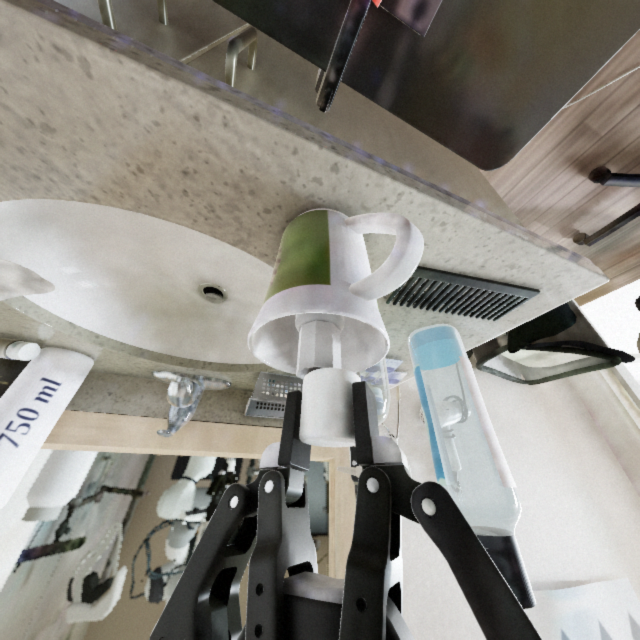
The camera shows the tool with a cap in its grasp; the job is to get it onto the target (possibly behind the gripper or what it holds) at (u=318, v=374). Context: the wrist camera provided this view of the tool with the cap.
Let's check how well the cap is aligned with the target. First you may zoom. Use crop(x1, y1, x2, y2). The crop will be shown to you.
crop(300, 350, 440, 490)
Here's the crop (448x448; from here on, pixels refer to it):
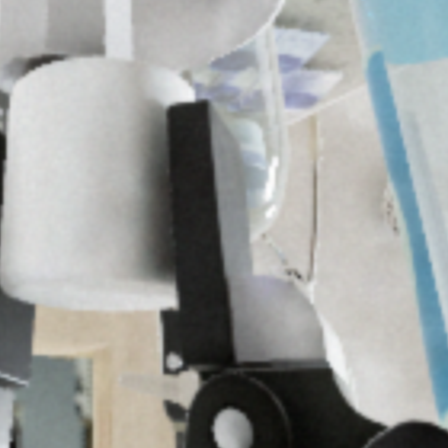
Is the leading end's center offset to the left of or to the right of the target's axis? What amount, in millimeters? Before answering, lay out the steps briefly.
Leading end at [102, 92], target at [59, 79]
Gap along the axis ≈ 4.2 mm
Pushed straight on, it lands at [102, 71]
Its miss has a component of 43.2 px to the right
Scale that way ≈ 5.17 px/mm
Offset = 43.2 / 5.17 = 8.4 mm
Final answer: Right, 8.4 mm
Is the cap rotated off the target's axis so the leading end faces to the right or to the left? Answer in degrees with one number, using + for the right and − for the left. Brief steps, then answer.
Leading end at [102, 92]
30 mm back along its center line: [101, 267]
If it were straight, that would be at [104, 269]
The difference has a component of 3.3 px to the left
At about 6.1 px/mm, that's 3.3 / 6.1 = 0.5 mm
Its rear end leans asin(0.5 / 30) = 1° that way, so its leading end points to the right
Final answer: 1
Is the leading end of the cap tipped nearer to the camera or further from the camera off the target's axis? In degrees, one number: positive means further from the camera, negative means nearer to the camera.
3
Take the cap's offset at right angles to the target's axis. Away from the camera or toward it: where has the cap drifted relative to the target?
Toward it
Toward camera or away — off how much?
4.5 mm toward the camera.
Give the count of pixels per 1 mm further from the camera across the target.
1.9
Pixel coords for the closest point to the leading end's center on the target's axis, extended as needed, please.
[58, 100]
